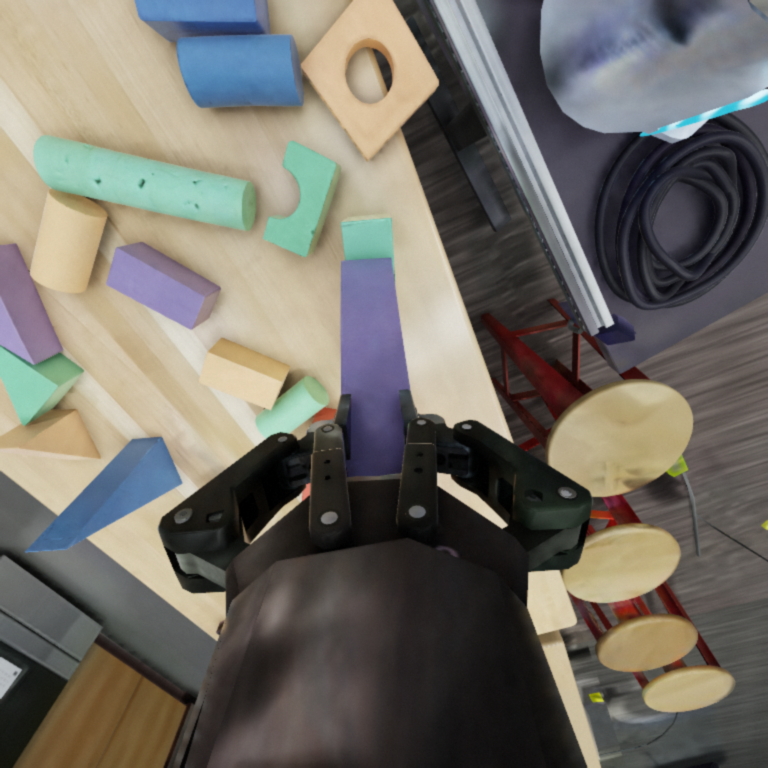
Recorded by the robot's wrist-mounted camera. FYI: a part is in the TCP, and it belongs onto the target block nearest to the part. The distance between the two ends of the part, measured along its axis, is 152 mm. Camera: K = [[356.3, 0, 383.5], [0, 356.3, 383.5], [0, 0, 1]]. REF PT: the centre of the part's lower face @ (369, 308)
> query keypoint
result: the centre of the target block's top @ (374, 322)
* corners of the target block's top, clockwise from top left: (339, 221), (392, 217), (402, 401), (360, 404)
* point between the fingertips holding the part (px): (376, 406)
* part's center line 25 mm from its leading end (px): (369, 318)
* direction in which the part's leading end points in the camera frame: [-0.02, -0.47, 0.88]
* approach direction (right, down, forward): [-0.02, -0.47, 0.88]
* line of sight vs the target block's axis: 18°
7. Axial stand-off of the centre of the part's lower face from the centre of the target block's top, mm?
Hard to tell at this size: probably 0 to 21 mm. A closer look would settle it.
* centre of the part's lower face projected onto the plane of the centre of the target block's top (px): (370, 307)
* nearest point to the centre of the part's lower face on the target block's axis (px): (374, 323)
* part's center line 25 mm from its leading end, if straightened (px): (369, 318)
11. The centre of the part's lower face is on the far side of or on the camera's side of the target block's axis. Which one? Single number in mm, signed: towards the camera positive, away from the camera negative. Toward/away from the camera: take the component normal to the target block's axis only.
12
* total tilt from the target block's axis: 0°
